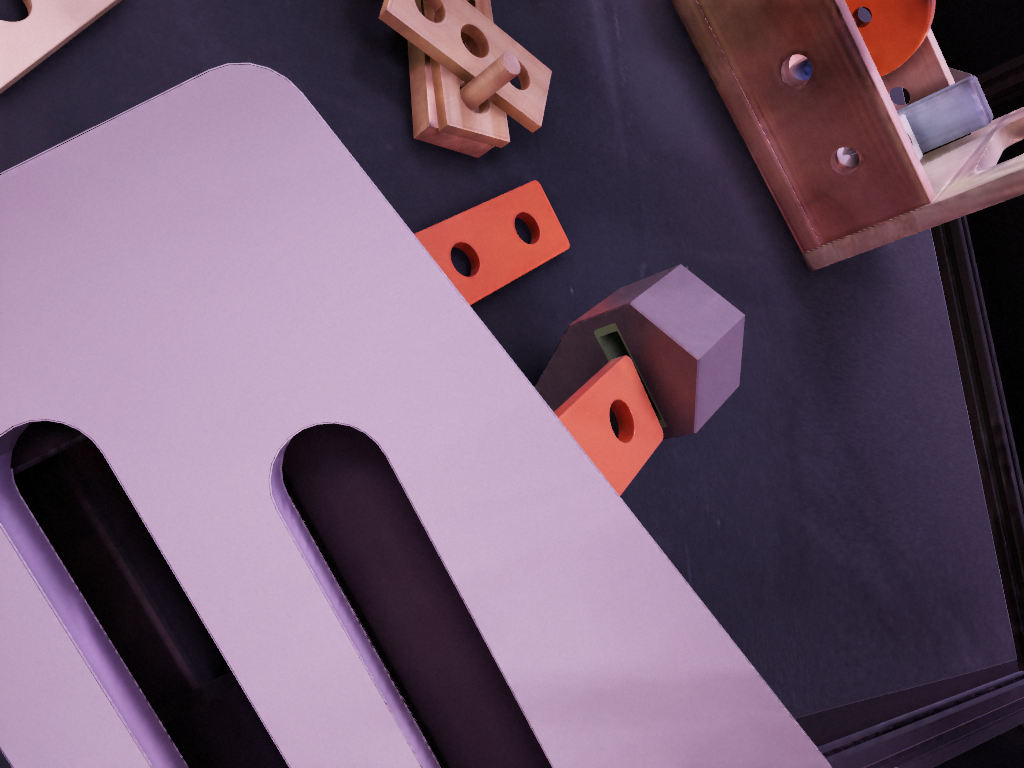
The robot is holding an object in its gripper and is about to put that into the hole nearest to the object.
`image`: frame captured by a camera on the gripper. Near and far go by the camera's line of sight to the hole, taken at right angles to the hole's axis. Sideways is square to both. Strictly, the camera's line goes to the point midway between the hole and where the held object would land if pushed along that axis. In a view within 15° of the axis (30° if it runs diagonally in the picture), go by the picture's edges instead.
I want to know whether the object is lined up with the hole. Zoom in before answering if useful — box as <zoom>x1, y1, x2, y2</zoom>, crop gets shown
<zoom>520, 240, 770, 490</zoom>
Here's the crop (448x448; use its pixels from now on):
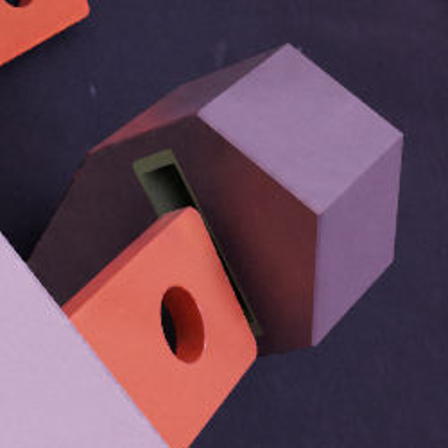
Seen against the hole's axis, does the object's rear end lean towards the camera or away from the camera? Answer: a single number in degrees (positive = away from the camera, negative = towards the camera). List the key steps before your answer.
If it were straight, the object would be seen about 42° from end-on
It's seen about 34° from end-on
Its rear end leans 42 - 34 = 8° towards the camera, so its leading end points away from the camera
Answer: -8
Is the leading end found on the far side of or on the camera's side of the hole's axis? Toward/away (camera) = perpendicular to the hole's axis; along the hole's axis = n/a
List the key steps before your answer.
Leading end at (214, 280), hole at (197, 248)
Gap along the axis ≈ 5.3 mm
Pushed straight in, it lands at (229, 266)
Its miss has a component of 11.4 px towards the camera
Scale that way ≈ 4.35 px/mm
Offset = 11.4 / 4.35 = 2.6 mm
Answer: Camera's side
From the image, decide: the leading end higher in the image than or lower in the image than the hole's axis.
Lower
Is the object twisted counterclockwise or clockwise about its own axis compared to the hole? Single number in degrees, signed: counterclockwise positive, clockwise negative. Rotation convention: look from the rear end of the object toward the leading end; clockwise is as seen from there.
-3
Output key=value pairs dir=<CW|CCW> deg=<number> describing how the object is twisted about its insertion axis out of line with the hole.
dir=CW deg=3
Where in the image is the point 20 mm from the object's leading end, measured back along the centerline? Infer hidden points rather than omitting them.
(166, 333)
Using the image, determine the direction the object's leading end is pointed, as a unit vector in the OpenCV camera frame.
[0.51, -0.40, 0.76]
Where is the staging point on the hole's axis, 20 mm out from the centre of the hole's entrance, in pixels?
(136, 302)
